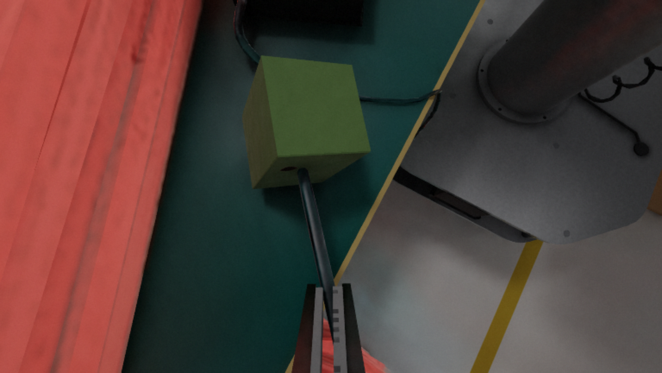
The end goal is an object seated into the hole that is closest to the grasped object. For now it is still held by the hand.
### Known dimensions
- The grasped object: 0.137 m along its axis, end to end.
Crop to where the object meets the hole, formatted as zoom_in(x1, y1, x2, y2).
zoom_in(260, 140, 360, 240)
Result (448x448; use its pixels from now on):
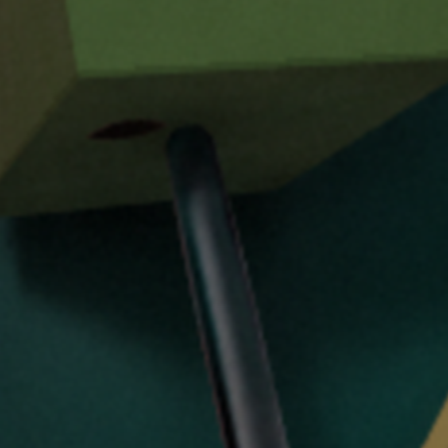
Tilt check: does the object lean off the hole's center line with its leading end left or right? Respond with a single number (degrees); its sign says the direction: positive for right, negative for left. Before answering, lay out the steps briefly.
Leading end at (186, 130)
30 mm back along its center line: (247, 402)
If it were straight, that would be at (235, 405)
The difference has a component of 11.2 px right
At about 9.68 px/mm, that's 11.2 / 9.68 = 1.2 mm
Its tail end leans asin(1.2 / 30) = 2° that way, so its leading end points left
Answer: -2
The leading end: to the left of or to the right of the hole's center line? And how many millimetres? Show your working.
Leading end at (186, 130), hole at (126, 130)
Gap along the axis ≈ 0.6 mm
Pushed straight in, it lands at (185, 125)
Its miss has a component of 59.2 px right
Scale that way ≈ 9.38 px/mm
Offset = 59.2 / 9.38 = 6.3 mm
Answer: Right, 6.3 mm
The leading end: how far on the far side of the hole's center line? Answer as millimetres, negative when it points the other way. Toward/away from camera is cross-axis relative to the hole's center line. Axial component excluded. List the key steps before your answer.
Leading end at (186, 130), hole at (126, 130)
Gap along the axis ≈ 0.6 mm
Pushed straight in, it lands at (185, 125)
Its miss has a component of 4.5 px to the far side
Scale that way ≈ 2.3 px/mm
Offset = 4.5 / 2.3 = 2.0 mm
Answer: 2.0
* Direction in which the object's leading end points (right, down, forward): [-0.23, -0.95, 0.23]
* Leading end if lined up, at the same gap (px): (127, 135)
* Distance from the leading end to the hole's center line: 6.6 mm
